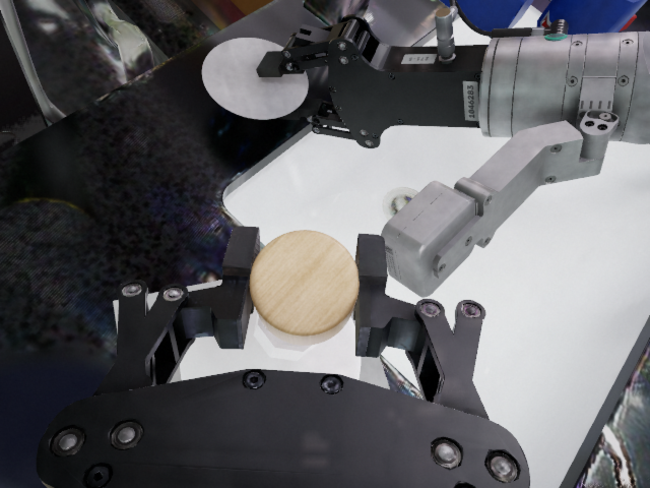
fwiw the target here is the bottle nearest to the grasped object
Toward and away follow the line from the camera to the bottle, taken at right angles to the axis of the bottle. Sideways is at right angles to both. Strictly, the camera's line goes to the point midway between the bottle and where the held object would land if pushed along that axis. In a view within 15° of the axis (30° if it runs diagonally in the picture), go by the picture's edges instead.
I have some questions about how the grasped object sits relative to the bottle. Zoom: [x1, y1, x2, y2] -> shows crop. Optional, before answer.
[180, 230, 350, 400]
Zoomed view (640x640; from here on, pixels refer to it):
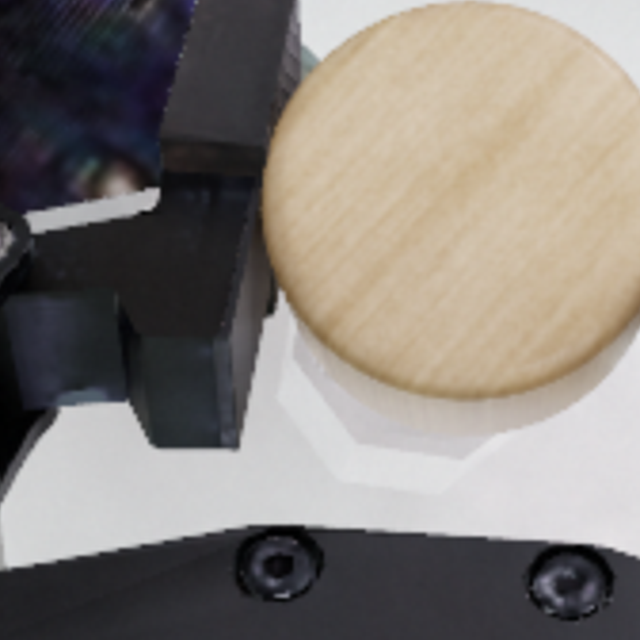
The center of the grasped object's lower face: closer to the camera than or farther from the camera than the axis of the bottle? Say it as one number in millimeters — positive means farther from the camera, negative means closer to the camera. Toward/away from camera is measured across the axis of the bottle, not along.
0
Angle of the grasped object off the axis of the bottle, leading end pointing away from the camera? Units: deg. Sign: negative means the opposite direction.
+9
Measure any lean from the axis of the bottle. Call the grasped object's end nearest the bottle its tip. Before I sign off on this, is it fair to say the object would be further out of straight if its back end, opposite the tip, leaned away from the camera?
No
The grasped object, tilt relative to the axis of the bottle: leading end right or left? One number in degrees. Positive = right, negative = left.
+8
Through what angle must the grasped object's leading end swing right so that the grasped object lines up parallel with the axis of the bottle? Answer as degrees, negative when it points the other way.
-8
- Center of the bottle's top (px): [426, 326]
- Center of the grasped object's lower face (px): [470, 248]
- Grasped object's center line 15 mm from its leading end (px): [468, 193]
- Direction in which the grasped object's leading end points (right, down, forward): [-0.03, 0.36, 0.93]
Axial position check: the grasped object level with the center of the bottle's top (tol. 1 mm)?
No
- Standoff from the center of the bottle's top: 21 mm
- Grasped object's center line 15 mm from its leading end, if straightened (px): [507, 177]
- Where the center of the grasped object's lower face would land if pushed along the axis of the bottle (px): [426, 329]
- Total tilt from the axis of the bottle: 12°
